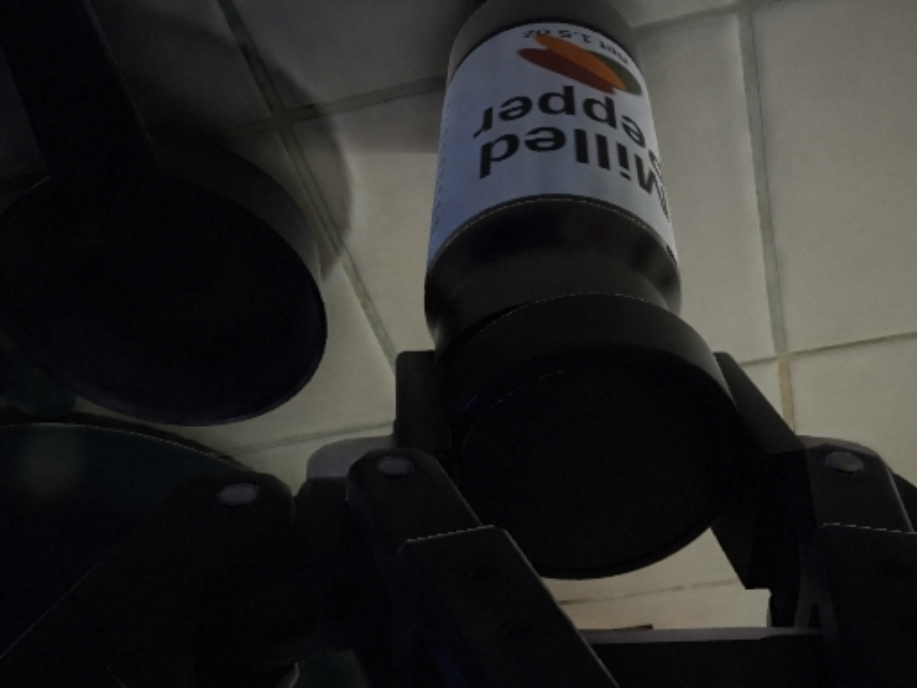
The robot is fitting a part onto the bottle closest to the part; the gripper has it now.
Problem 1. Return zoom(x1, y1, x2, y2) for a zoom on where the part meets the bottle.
zoom(310, 118, 880, 688)
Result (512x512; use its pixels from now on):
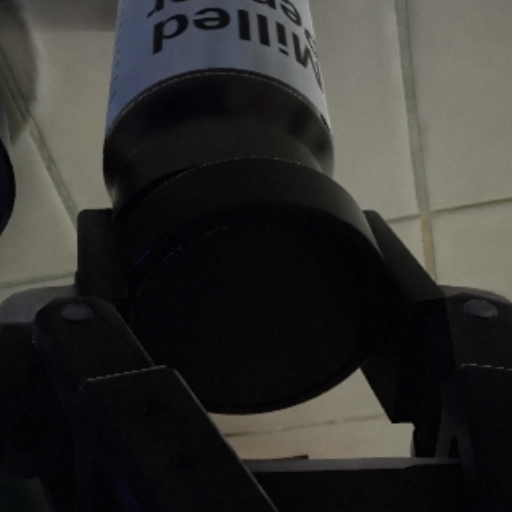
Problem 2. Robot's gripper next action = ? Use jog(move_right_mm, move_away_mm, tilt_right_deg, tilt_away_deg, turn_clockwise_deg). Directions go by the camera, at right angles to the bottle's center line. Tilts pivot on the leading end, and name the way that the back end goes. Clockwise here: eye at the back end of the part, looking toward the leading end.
jog(-3.4, 2.0, -6, 8, 0)
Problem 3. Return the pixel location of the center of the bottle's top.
(220, 247)
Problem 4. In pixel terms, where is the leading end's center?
(241, 266)
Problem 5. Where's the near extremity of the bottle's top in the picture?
(215, 162)
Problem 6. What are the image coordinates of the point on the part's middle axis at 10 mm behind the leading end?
(249, 305)
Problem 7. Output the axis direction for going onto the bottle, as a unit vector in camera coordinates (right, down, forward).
[0.04, -0.69, 0.73]
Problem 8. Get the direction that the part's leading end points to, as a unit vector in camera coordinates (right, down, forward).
[-0.05, -0.57, 0.82]
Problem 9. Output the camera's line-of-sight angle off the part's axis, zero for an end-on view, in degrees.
40°
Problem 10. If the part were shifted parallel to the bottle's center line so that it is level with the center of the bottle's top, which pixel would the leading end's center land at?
(239, 239)
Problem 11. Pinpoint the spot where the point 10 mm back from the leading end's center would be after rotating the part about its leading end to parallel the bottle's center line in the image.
(243, 311)
